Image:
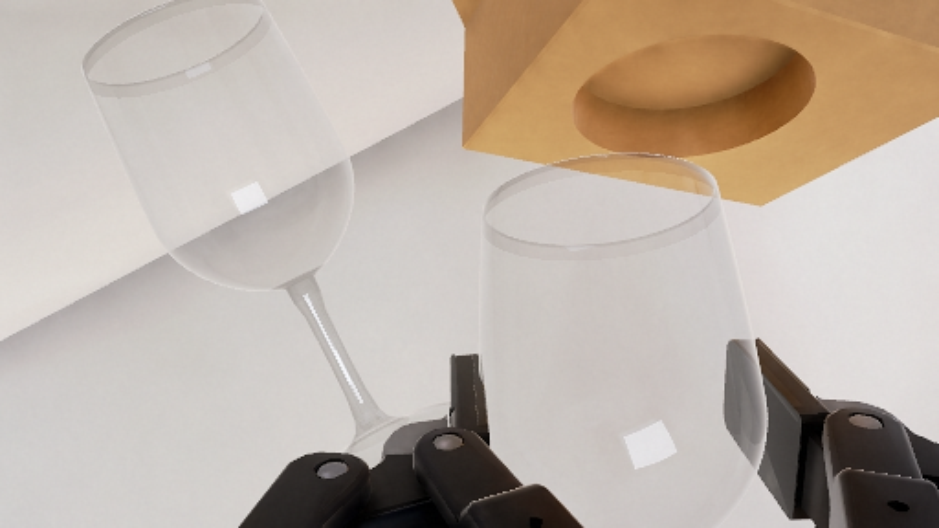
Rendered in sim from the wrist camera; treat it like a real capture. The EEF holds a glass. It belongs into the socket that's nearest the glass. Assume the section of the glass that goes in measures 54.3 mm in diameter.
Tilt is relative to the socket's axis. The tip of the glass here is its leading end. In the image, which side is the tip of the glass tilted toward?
Left

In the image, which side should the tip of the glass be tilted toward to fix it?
Right

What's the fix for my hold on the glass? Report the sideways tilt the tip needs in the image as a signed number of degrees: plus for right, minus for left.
3°

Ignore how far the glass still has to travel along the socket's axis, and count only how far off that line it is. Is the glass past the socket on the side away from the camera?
No

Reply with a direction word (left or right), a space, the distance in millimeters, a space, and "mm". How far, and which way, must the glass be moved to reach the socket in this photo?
right 22 mm

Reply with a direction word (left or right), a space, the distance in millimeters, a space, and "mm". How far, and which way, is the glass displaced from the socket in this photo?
left 22 mm
